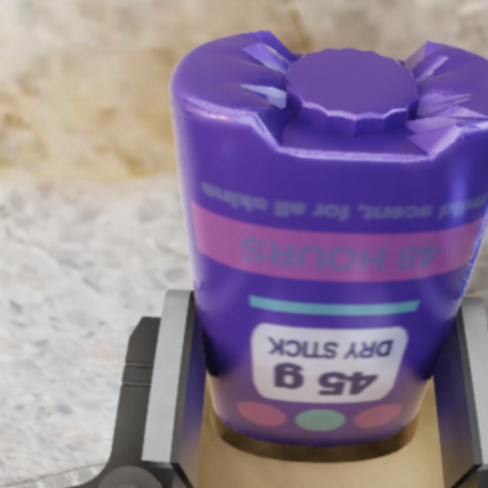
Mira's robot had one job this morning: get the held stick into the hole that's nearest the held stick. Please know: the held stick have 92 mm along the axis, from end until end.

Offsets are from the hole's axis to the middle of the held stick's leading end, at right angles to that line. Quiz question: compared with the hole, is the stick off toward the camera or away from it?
Away from it
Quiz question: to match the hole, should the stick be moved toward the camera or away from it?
Toward it
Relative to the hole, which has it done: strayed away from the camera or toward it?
away
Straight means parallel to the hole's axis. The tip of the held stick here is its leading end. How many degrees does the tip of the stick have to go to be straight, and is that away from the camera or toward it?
9°, toward the camera
